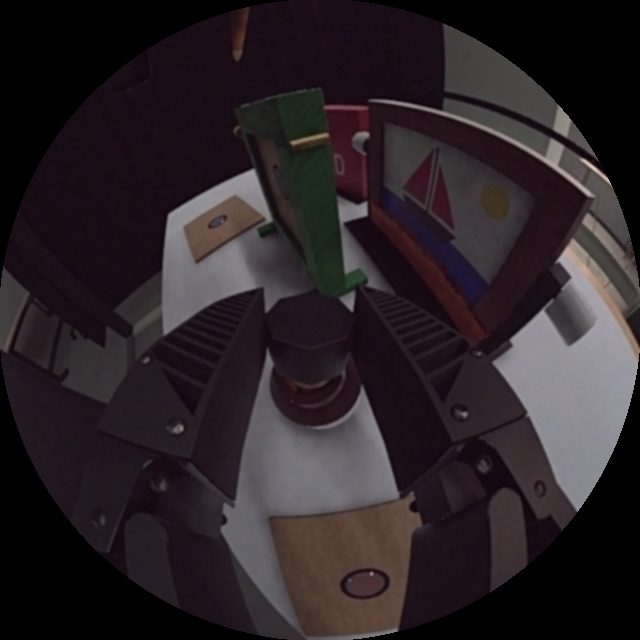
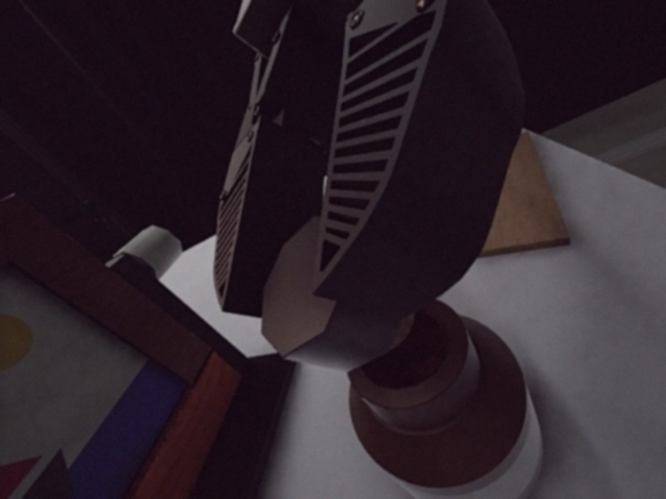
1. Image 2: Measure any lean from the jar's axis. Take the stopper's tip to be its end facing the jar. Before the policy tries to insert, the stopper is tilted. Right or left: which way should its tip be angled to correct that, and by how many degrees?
Left, 23 degrees

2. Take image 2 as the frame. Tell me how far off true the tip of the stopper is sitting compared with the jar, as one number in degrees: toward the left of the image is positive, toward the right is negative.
-23°

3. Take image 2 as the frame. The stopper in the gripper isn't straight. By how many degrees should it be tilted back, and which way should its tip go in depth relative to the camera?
9°, tip toward the camera

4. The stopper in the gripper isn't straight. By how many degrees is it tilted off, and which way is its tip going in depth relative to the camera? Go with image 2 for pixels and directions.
9°, tip away from the camera

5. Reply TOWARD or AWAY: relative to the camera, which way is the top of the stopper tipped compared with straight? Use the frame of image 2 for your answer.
TOWARD

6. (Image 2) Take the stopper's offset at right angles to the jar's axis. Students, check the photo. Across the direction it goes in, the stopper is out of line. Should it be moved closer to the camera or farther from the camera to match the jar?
Closer
